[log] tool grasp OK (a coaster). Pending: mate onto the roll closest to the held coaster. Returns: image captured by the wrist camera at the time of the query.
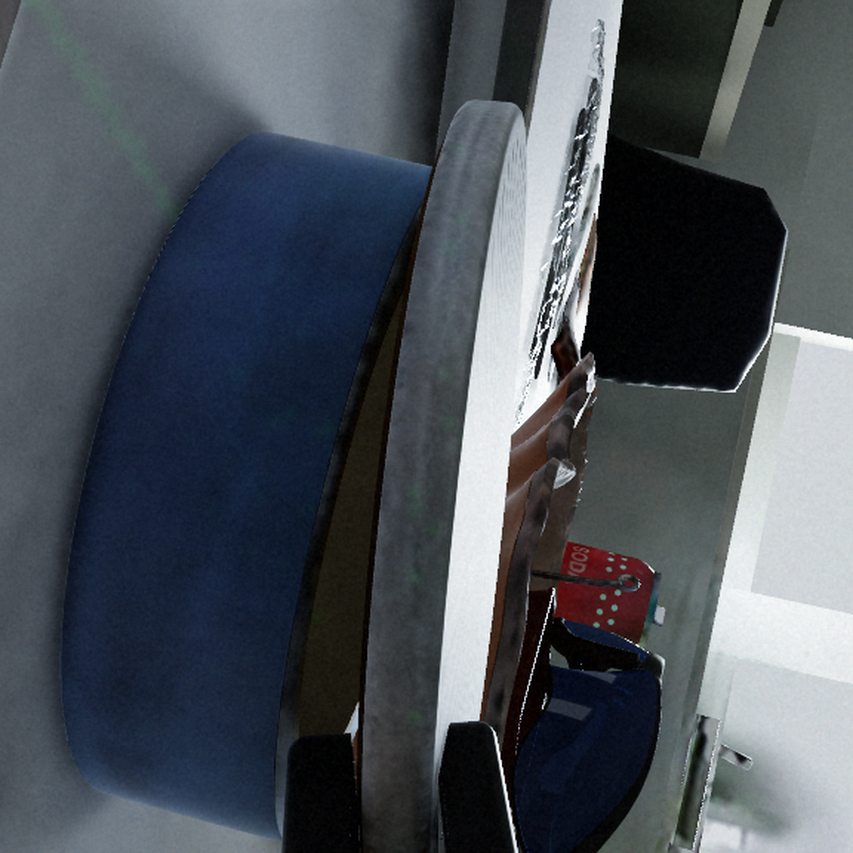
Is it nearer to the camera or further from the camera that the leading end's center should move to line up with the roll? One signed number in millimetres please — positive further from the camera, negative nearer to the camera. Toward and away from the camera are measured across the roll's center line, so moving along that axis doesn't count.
16
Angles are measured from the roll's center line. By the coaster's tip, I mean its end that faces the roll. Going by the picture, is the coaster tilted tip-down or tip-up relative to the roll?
tip-down
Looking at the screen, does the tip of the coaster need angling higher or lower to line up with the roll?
Higher
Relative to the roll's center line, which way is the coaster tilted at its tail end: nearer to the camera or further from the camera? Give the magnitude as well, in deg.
0°
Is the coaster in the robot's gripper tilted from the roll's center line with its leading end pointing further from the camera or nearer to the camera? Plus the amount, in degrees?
0°
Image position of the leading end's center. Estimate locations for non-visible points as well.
[427, 505]
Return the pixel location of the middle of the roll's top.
[384, 505]
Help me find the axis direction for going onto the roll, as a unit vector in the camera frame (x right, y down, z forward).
[-0.97, -0.23, 0.12]
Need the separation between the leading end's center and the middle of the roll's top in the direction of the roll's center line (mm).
8
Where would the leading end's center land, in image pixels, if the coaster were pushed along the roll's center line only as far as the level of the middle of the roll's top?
[369, 491]
